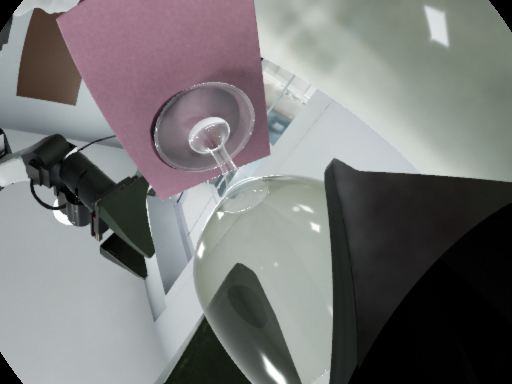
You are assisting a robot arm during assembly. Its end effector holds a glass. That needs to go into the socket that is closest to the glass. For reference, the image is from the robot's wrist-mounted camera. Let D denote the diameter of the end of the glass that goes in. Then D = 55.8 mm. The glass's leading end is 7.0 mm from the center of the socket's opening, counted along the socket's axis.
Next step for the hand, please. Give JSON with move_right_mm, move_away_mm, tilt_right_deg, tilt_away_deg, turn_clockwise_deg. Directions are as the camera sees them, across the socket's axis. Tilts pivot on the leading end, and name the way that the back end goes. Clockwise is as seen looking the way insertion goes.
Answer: {"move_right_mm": -3.9, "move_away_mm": 4.2, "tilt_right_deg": -3, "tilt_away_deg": -3, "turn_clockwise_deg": 0}
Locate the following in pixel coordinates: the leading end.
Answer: (206, 130)
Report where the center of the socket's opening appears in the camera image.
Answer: (199, 133)
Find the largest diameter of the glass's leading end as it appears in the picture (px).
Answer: 105 px
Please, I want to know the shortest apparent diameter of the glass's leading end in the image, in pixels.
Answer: 82 px
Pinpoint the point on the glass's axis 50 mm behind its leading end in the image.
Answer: (247, 200)
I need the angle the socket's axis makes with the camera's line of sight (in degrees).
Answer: 33.5°
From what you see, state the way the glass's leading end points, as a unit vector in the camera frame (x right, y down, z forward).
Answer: [-0.46, -0.72, 0.52]
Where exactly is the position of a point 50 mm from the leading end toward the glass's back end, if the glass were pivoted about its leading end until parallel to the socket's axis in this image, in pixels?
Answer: (240, 200)
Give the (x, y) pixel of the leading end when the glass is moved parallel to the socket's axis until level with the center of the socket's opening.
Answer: (203, 124)
